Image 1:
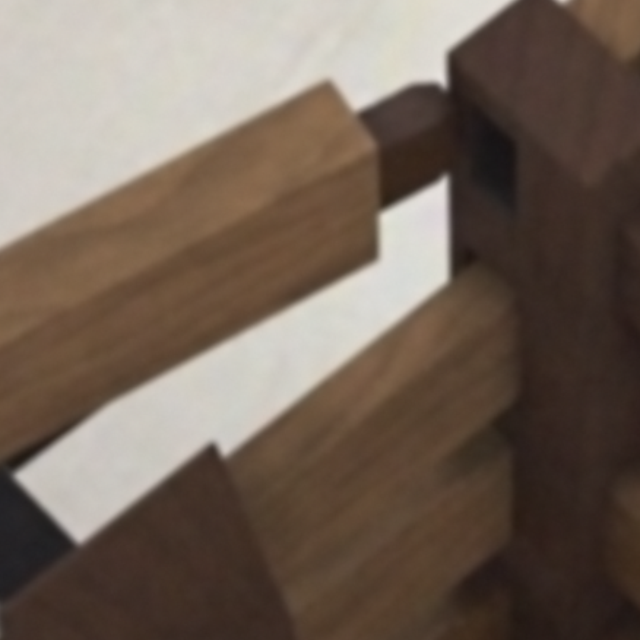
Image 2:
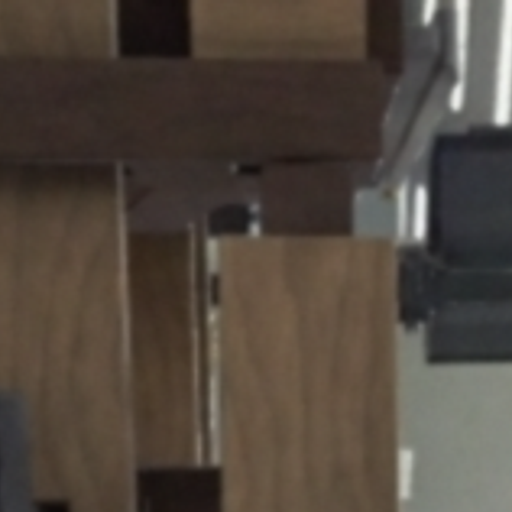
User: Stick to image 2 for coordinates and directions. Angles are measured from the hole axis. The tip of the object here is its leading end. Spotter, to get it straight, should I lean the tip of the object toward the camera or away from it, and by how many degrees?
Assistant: Toward the camera, 11°
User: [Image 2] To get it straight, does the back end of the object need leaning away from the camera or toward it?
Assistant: Away from the camera
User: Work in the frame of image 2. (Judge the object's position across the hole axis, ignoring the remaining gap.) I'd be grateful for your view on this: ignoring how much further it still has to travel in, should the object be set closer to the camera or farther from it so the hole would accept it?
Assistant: farther
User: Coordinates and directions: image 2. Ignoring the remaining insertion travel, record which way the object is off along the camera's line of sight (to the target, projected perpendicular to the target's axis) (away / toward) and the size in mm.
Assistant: Toward, 5 mm
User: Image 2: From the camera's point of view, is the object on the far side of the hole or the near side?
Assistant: The near side
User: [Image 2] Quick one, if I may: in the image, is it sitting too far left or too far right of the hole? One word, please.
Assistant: right
